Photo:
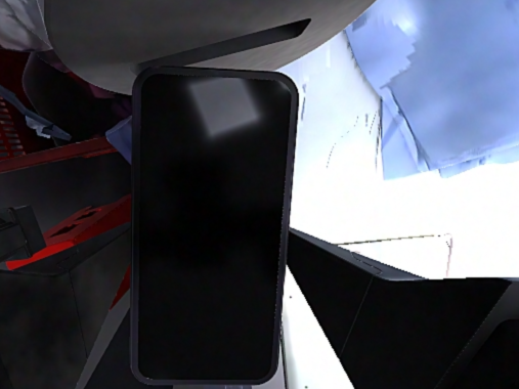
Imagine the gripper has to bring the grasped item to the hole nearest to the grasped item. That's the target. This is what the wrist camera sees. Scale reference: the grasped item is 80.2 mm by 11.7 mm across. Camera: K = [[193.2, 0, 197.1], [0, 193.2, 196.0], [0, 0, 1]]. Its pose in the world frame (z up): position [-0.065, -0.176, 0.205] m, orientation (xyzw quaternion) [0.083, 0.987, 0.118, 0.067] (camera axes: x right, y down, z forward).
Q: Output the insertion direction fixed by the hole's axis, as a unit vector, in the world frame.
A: [0.00, -1.00, 0.00]
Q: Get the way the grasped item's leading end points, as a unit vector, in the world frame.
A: [-0.20, -0.97, -0.17]
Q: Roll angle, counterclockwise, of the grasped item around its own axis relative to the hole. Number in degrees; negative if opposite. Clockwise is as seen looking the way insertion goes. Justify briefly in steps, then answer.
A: Across its leading end, its midline runs from (149, 69) to (282, 76)
Matched to the hole, that would run from (151, 74) to (286, 71)
So it's rolled about 8° clockwise
=> -8
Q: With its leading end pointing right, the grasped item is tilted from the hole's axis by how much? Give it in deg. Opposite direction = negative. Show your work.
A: Leading end at (216, 72)
50 mm back along its center line: (212, 175)
If it were straight, that would be at (231, 173)
The difference has a component of 18.1 px left
At about 1.9 px/mm, that's 18.1 / 1.9 = 9.5 mm
Its tail end leans asin(9.5 / 50) = 11° that way, so its leading end points right
=> 11
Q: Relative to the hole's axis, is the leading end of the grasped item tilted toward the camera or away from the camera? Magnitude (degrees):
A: away, 10 degrees
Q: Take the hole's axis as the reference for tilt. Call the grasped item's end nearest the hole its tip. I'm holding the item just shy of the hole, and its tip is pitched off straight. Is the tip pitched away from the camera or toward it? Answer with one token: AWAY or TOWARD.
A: AWAY
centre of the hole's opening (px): (214, 51)
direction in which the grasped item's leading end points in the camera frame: [0.04, -1.00, -0.08]
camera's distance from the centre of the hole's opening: 11.6 cm
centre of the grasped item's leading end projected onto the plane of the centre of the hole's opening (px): (213, 52)
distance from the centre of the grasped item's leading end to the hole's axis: 0.7 mm
